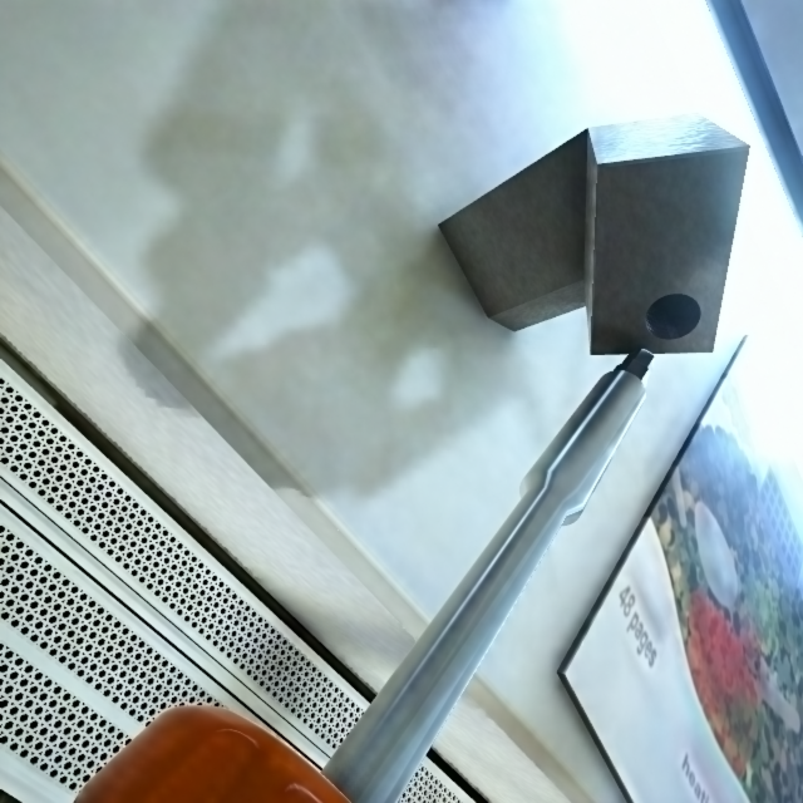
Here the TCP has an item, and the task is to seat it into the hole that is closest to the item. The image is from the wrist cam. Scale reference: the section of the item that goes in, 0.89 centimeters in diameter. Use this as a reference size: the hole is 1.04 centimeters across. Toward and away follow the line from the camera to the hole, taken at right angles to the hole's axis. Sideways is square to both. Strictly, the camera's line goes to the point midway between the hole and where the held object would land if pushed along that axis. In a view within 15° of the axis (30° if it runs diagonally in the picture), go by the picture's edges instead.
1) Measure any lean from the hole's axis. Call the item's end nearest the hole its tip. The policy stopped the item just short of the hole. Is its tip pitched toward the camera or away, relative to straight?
Its tip is pitched away from the camera.
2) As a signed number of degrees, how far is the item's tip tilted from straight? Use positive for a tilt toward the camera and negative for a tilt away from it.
-15°
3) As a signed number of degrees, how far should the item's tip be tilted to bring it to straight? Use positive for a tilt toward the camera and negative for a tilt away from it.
+15°
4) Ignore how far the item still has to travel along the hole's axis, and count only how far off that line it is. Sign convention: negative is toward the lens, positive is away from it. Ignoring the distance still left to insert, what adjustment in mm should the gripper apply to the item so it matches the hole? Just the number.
-6.4
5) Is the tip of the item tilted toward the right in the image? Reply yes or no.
yes
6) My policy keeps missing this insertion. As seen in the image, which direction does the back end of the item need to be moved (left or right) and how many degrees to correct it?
Right, 15 degrees
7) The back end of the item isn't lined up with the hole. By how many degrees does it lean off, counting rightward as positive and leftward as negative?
-15°
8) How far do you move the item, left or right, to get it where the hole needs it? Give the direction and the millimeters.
6.9 mm right
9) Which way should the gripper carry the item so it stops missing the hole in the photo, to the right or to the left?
It should carry it to the right.
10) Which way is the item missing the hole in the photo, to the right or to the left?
It's missing it to the left.
